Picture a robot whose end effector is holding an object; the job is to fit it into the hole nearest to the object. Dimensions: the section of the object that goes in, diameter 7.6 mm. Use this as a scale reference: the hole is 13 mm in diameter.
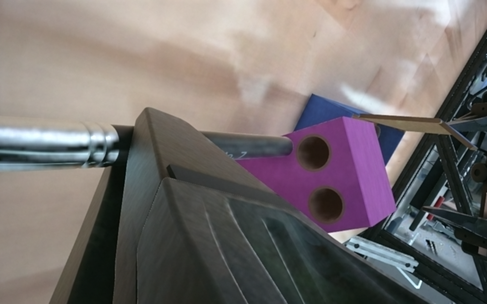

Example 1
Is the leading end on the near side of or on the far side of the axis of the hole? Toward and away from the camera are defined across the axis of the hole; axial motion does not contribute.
Far side
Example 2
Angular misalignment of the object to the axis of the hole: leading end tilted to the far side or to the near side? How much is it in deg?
2 deg to the far side
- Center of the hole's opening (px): [313, 152]
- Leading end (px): [286, 146]
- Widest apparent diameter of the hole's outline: 33 px
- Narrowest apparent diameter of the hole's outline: 31 px
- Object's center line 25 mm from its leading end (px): [252, 146]
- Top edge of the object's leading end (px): [286, 137]
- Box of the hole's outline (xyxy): [298, 136, 329, 169]
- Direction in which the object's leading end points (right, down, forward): [0.51, -0.01, 0.86]
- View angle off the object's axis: 24 deg
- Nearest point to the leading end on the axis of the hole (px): [294, 153]
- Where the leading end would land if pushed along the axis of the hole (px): [305, 146]
